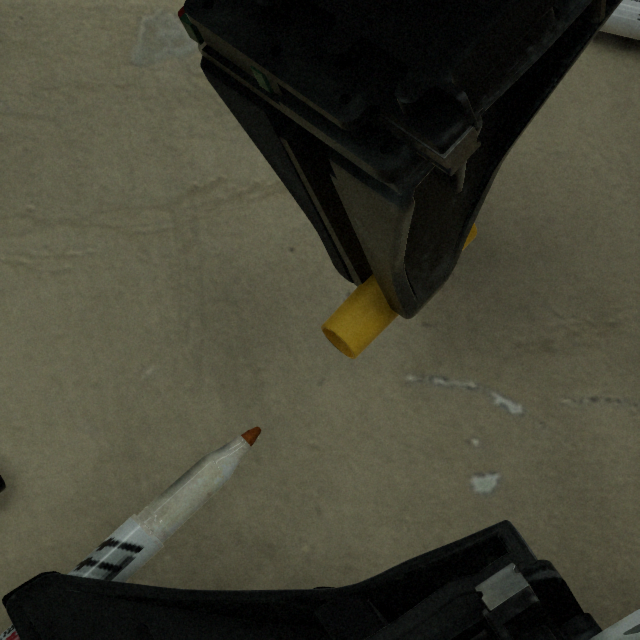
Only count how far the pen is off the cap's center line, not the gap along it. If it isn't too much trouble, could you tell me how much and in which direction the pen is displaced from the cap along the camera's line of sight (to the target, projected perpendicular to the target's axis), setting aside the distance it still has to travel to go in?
2.6 mm toward the camera
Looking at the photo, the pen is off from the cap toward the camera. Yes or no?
Yes
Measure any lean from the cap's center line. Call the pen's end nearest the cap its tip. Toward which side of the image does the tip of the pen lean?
Right
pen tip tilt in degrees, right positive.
4
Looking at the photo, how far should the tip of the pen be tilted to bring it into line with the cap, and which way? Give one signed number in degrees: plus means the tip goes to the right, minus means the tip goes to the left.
-4°
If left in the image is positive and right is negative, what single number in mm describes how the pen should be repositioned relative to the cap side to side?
+0.6 mm
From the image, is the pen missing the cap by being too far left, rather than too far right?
No
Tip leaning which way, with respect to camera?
Toward the camera.
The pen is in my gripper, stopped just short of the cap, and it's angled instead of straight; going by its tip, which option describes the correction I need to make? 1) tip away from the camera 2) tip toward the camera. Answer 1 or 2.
1
